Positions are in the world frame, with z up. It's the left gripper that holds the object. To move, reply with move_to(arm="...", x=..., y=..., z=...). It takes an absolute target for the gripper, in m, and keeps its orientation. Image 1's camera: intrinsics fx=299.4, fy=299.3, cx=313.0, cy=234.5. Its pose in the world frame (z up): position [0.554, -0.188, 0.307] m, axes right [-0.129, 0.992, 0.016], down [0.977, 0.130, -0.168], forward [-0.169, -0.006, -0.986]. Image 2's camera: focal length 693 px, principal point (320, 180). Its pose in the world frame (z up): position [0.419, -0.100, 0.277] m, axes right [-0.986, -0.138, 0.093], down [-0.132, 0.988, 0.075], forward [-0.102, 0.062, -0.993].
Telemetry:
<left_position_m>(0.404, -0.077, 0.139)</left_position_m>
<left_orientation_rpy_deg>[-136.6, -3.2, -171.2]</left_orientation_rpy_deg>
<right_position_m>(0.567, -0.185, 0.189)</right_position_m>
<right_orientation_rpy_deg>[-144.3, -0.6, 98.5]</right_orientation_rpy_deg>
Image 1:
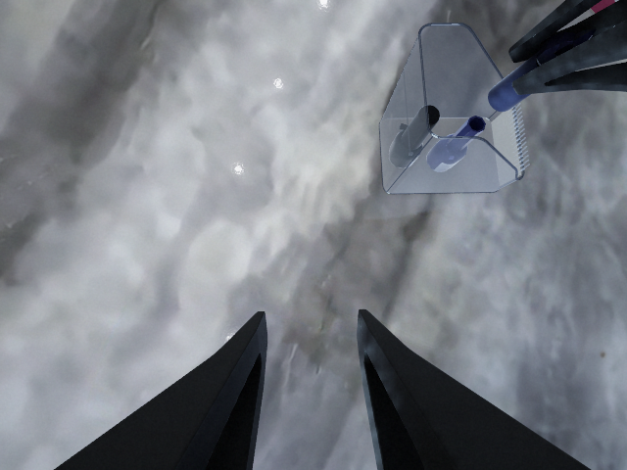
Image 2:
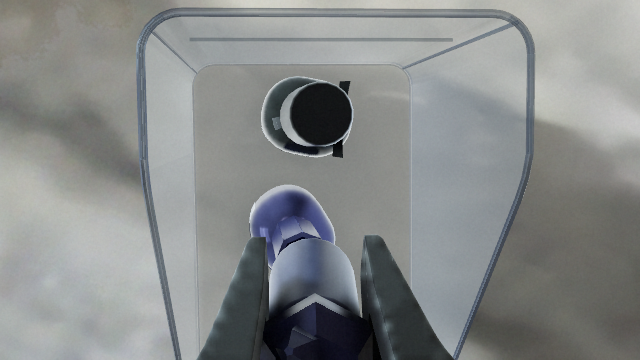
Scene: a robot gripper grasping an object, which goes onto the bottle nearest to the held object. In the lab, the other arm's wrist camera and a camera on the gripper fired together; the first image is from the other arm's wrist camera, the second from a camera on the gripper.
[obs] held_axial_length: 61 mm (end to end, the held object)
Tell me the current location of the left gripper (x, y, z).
(0.404, -0.077, 0.139)
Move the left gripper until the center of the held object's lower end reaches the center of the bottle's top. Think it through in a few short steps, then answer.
Now at (0.404, -0.077, 0.139)
Move by (0.000, 0.002, -0.035)
x: 0.404 + 0.000 = 0.404
y: -0.077 + 0.002 = -0.075
z: 0.139 - 0.035 = 0.104
Answer: move_to(arm="left", x=0.404, y=-0.075, z=0.104)
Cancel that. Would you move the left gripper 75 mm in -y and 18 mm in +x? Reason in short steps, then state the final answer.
Now at (0.404, -0.077, 0.139)
Move by (0.018, -0.075, 0.000)
x: 0.404 + 0.018 = 0.422
y: -0.077 - 0.075 = -0.152
z: 0.139 + 0.000 = 0.139
Answer: move_to(arm="left", x=0.422, y=-0.152, z=0.139)
